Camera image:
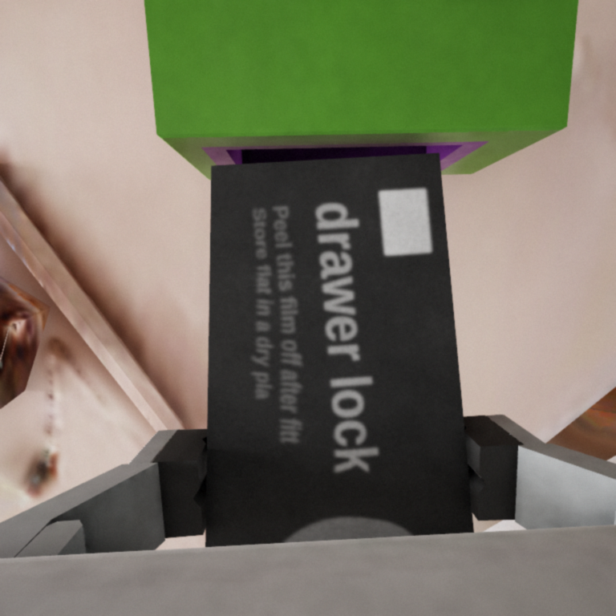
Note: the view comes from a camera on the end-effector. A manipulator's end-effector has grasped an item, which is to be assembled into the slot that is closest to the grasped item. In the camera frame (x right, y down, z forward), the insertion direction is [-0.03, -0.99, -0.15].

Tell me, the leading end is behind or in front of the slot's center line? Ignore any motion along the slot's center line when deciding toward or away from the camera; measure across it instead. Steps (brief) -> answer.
Leading end at (323, 174), slot at (339, 161)
Gap along the axis ≈ 5.7 mm
Pushed straight in, it lands at (322, 151)
Its miss has a component of 11.0 px toward the viewer
Scale that way ≈ 1.12 px/mm
Offset = 11.0 / 1.12 = 9.8 mm
Answer: in front

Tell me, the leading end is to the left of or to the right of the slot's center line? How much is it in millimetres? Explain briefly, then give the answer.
Leading end at (323, 174), slot at (339, 161)
Gap along the axis ≈ 5.7 mm
Pushed straight in, it lands at (322, 151)
Its miss has a component of 16.4 px to the left
Scale that way ≈ 3.62 px/mm
Offset = 16.4 / 3.62 = 4.5 mm
Answer: 4.5 mm left

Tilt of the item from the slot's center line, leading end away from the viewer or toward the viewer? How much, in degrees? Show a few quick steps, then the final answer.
If it were straight, the item would be seen about 76° from end-on
It's seen about 66° from end-on
Its rear end leans 76 - 66 = 10° toward the viewer, so its leading end points away from the viewer
Answer: 10° away

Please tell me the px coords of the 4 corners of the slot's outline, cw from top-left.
(225, 149), (463, 144), (425, 170), (242, 174)

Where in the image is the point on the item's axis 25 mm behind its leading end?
(327, 268)

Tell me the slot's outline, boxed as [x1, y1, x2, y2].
[225, 144, 463, 174]

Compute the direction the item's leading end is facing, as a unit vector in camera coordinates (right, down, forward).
[-0.04, -1.00, 0.02]

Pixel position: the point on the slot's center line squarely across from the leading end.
(339, 182)
